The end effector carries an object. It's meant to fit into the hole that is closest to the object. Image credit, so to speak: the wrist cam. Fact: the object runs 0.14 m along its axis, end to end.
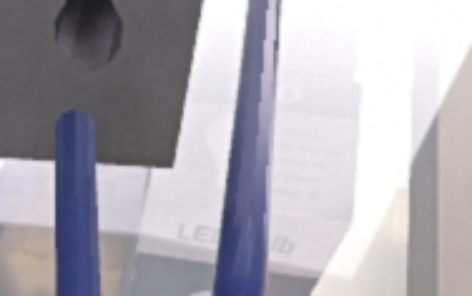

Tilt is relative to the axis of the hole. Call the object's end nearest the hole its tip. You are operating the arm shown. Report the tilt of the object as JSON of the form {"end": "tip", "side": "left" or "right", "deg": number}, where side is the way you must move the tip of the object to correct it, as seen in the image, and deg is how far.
{"end": "tip", "side": "right", "deg": 12.3}

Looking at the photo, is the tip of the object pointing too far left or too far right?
It's pointing too far left.

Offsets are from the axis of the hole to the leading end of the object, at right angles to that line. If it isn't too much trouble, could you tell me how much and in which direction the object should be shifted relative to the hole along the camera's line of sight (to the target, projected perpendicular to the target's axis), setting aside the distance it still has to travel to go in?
4.9 mm toward the camera

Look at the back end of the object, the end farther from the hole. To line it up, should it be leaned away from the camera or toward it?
Toward it

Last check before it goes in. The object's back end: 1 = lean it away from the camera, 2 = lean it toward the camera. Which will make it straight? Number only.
2

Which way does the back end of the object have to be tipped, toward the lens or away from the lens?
Toward the lens

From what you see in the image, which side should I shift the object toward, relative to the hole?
The left

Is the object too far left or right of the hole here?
right

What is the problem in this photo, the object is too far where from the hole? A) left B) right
B
